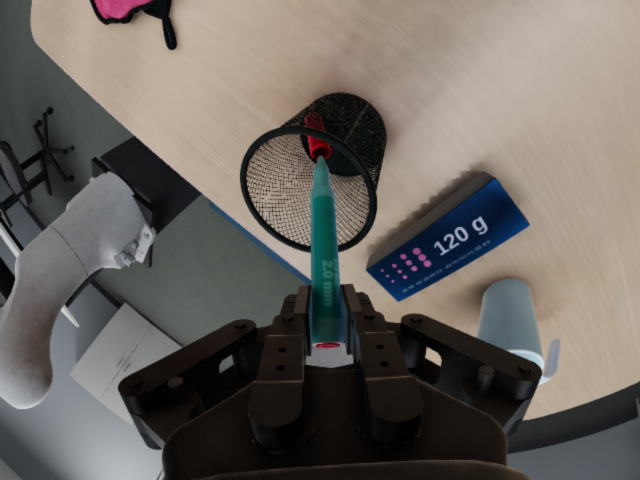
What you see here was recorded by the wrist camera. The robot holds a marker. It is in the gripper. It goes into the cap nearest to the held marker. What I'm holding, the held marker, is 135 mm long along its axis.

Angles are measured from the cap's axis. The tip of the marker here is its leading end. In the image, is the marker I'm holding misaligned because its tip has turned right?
Yes
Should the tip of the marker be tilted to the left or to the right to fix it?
The tip should be tilted to the left.
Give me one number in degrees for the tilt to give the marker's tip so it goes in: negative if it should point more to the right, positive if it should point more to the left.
+7.6°
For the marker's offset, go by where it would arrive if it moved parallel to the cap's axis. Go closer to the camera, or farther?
Farther.
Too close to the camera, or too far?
Too close.
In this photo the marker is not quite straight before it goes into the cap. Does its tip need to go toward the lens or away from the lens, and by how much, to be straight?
Toward the lens, 5.0°
